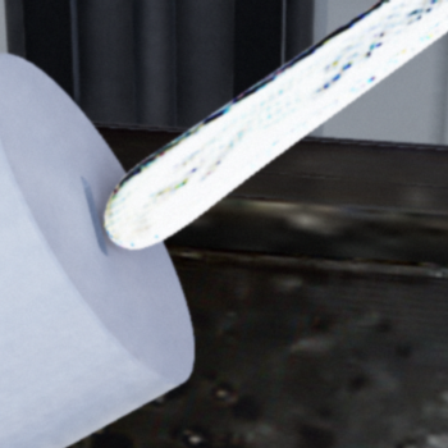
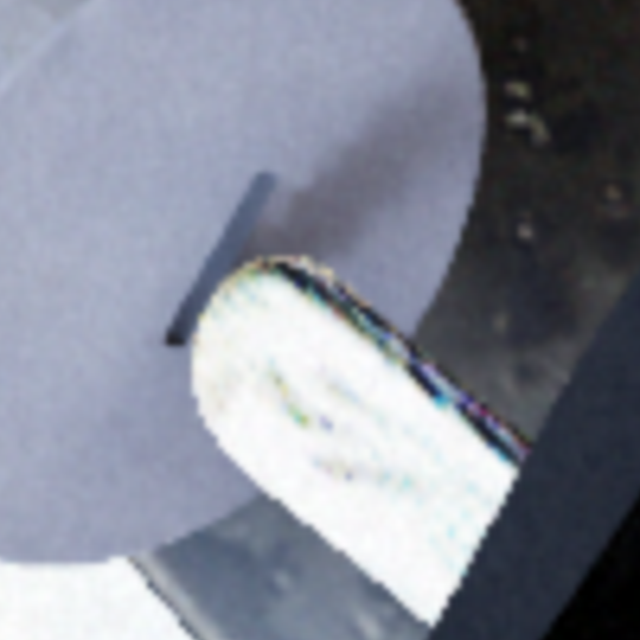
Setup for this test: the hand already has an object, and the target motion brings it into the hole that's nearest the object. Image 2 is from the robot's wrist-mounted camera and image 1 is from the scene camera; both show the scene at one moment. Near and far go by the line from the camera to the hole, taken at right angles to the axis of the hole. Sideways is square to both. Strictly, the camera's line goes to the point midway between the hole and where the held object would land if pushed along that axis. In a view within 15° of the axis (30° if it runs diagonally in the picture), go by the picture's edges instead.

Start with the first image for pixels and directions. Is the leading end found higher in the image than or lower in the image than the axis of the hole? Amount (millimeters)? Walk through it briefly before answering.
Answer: Leading end at (107, 232), hole at (94, 216)
Gap along the axis ≈ 1.2 mm
Pushed straight in, it lands at (101, 235)
Its miss has a component of 20.2 px down in the image
Scale that way ≈ 5.46 px/mm
Offset = 20.2 / 5.46 = 3.7 mm
=> 3.7 mm lower
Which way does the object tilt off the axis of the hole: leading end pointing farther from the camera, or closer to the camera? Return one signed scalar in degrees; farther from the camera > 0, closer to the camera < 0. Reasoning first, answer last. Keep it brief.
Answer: Leading end at (107, 232)
50 mm back along its center line: (327, 80)
If it were straight, that would be at (341, 98)
The difference has a component of 2.4 px closer to the camera
At about 1.15 px/mm, that's 2.4 / 1.15 = 2.1 mm
Its rear end leans asin(2.1 / 50) = 2° that way, so its leading end points farther from the camera
=> 2
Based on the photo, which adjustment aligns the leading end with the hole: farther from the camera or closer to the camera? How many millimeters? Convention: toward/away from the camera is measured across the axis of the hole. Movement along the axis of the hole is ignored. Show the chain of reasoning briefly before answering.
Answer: The first image: leading end at (107, 232), hole at (94, 216)
The second image: leading end at (214, 304), hole at (221, 259)
Let g be the gap along the axis, d the offset away from the first image's camera, and s the offset downward in the first image
s ≈ 3.7 mm
In the first image it looks 0.5 mm out along the axis: 0.96 g + 0.28 d = 0.5
In the second image it looks 3.7 mm across the axis (down is positive): -0.87 d + 0.5 s = 3.7
Solving: g = 1.1 mm, d = -2.1 mm
=> 2.1 mm farther
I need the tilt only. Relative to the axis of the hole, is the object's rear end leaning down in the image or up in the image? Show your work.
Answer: Leading end at (107, 232)
50 mm back along its center line: (327, 80)
If it were straight, that would be at (341, 98)
The difference has a component of 22.4 px up in the image
At about 5.63 px/mm, that's 22.4 / 5.63 = 4.0 mm
Its rear end leans asin(4.0 / 50) = 5° that way, so its leading end points down in the image
=> up
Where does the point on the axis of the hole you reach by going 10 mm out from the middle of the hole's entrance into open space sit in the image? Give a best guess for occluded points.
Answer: (140, 189)
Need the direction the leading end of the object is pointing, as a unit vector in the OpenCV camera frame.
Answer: [-0.77, 0.53, 0.36]
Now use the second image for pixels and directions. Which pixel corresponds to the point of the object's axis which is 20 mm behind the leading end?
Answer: (337, 411)
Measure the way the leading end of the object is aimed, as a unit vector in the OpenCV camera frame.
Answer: [-0.64, -0.35, 0.68]
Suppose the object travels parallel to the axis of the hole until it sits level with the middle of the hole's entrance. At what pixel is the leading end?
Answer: (207, 298)
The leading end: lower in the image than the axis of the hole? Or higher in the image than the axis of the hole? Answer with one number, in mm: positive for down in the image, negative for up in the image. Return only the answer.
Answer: 3.7
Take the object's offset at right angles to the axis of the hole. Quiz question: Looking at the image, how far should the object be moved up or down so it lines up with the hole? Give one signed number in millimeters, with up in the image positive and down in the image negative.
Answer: +3.7 mm
